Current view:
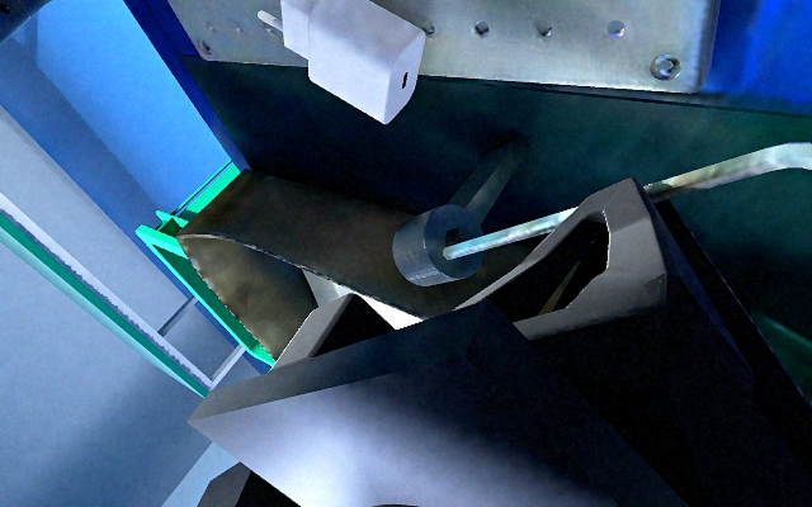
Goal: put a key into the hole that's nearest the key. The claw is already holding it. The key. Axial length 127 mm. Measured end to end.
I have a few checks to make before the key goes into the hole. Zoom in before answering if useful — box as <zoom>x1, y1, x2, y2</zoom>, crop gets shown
<zoom>410, 190, 540, 320</zoom>
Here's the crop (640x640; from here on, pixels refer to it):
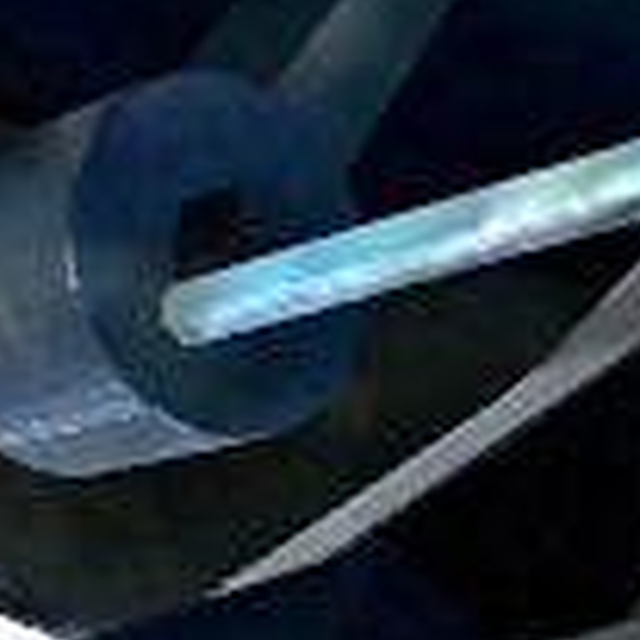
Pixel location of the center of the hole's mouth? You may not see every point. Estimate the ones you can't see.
x=225, y=252
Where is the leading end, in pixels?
x=187, y=313
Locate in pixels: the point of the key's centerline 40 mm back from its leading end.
x=542, y=208
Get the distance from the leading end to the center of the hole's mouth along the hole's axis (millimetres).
1.3 mm
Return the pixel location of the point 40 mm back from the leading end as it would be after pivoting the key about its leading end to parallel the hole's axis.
x=531, y=213
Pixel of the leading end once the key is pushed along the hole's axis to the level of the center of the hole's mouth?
x=179, y=315
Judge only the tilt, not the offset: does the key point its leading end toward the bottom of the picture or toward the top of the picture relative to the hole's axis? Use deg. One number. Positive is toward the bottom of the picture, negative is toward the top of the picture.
+0.1
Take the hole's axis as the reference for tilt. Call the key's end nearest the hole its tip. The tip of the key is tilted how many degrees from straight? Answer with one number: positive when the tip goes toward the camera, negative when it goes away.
+1.6°
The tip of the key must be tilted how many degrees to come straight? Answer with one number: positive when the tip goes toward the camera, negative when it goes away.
-1.6°
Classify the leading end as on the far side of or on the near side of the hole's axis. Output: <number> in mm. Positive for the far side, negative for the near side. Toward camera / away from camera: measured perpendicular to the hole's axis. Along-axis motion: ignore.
-6.4
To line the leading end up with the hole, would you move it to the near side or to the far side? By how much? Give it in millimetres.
far side, 6.4 mm
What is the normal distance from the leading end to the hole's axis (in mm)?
7.4 mm
